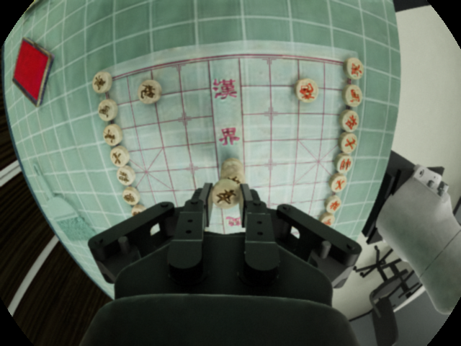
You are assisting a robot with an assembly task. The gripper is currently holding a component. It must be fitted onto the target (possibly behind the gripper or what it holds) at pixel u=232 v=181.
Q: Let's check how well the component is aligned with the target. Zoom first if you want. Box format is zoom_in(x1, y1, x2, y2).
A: zoom_in(180, 120, 280, 220)
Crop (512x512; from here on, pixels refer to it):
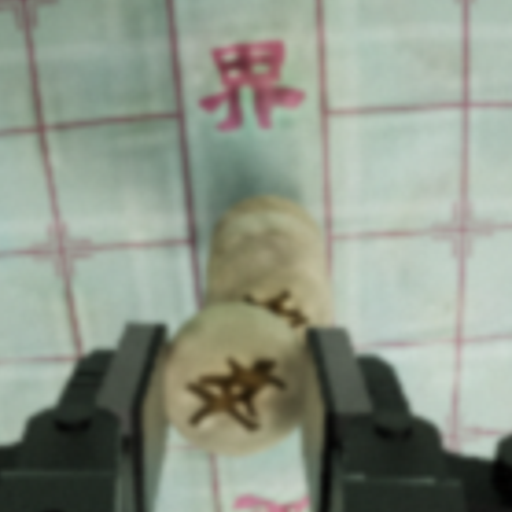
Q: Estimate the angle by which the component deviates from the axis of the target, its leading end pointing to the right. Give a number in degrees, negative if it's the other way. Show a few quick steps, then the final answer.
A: Leading end at (235, 368)
10 mm back along its center line: (234, 392)
If it were straight, that would be at (234, 402)
The difference has a component of 0.8 px to the right
At about 6.14 px/mm, that's 0.8 / 6.14 = 0.1 mm
Its rear end leans asin(0.1 / 10) = 1° that way, so its leading end points to the left
Answer: -1
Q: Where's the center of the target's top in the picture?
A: (268, 314)
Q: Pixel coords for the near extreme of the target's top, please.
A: (270, 255)
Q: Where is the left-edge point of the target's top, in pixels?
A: (203, 313)
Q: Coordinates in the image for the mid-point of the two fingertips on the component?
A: (235, 394)
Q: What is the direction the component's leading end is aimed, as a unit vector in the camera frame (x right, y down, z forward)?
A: [-0.01, -0.28, 0.96]
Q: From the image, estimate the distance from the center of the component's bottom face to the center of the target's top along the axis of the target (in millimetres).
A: 19.7 mm
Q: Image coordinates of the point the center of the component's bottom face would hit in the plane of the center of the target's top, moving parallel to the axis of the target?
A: (238, 312)
